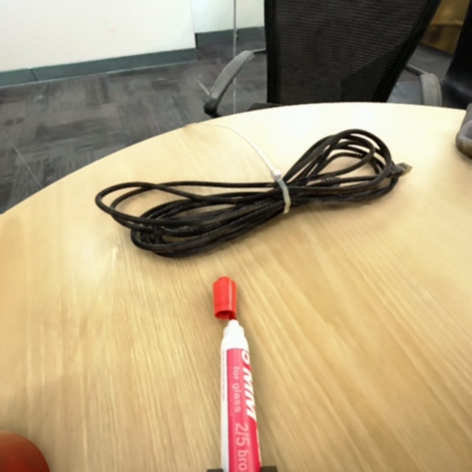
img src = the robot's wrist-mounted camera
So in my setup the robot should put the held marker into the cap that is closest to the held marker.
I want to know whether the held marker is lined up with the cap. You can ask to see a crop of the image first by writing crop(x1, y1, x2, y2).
crop(160, 280, 260, 380)
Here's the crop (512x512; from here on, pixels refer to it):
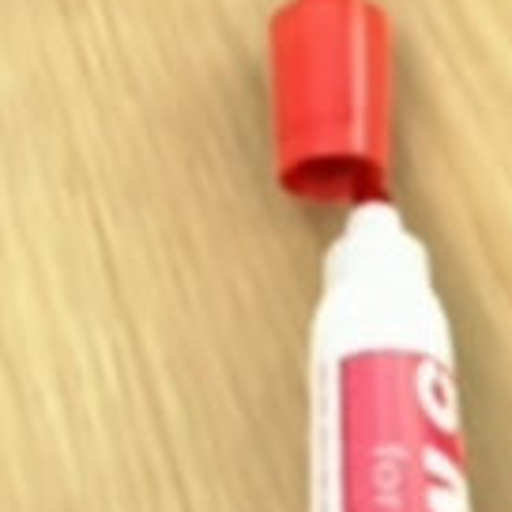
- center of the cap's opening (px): (331, 177)
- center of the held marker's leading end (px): (366, 179)
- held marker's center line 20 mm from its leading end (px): (372, 308)
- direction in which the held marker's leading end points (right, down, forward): [-0.05, -0.54, 0.84]
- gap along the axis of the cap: 0.0019 m
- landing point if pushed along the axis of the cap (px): (365, 165)
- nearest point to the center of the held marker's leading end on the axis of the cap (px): (331, 191)
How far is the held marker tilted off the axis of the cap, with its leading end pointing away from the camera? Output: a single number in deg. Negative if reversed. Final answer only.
16
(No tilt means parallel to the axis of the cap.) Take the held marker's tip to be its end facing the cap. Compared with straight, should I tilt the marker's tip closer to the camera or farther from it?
Closer to the camera.
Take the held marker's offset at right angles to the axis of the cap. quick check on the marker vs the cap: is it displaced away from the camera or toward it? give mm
toward the camera, 3.2 mm
